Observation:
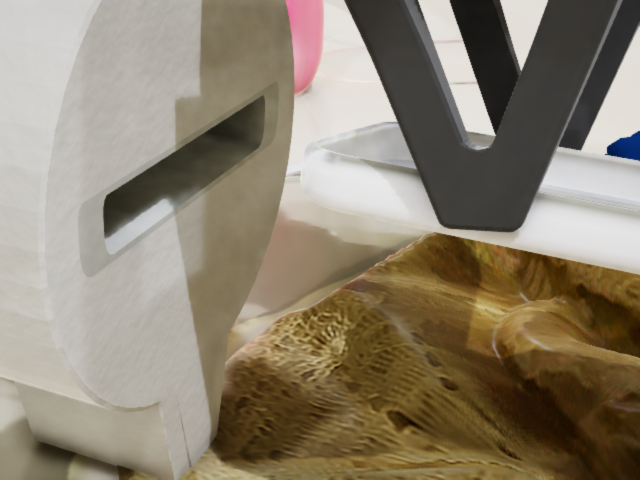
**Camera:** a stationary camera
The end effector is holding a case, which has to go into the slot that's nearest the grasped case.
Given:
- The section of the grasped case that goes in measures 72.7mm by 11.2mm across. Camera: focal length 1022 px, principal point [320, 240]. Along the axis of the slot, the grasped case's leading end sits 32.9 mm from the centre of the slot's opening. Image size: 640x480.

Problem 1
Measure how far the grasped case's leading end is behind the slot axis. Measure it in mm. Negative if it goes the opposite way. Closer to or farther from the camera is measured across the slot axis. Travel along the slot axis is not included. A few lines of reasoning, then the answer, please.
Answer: Leading end at [341, 152], slot at [195, 166]
Gap along the axis ≈ 32.9 mm
Pushed straight in, it lands at [211, 128]
Its miss has a component of 8.9 px away from the viewer
Scale that way ≈ 1.93 px/mm
Offset = 8.9 / 1.93 = 4.6 mm
Final answer: 4.6

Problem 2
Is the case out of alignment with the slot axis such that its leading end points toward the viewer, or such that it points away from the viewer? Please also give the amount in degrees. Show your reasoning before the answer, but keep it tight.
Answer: If it were straight, the case would be seen about 71° from end-on
It's seen about 72° from end-on
Its rear end leans 72 - 71 = 1° away from the viewer, so its leading end points toward the viewer
Final answer: 1° toward

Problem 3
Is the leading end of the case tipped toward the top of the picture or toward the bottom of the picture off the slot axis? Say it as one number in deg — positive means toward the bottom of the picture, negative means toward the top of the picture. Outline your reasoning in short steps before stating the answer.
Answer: Leading end at [341, 152]
50 mm back along its center line: [566, 195]
If it were straight, that would be at [565, 194]
The difference has a component of 0.1 px toward the bottom of the picture
At about 4.82 px/mm, that's 0.1 / 4.82 = 0.0 mm
Its rear end leans asin(0.0 / 50) = 0° that way
Final answer: 0

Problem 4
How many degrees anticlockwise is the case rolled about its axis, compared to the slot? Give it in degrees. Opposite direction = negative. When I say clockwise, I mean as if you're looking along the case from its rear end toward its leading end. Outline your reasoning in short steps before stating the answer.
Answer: Across its leading end, its midline runs from [338, 176] to [345, 129]
Matched to the slot, that would run from [340, 174] to [343, 130]
So it's rolled about 13° clockwise
Final answer: -13

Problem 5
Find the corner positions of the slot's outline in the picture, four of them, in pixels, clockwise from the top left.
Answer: [102, 198], [265, 93], [264, 143], [105, 260]

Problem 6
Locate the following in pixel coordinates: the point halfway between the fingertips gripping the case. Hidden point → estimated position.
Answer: [514, 199]
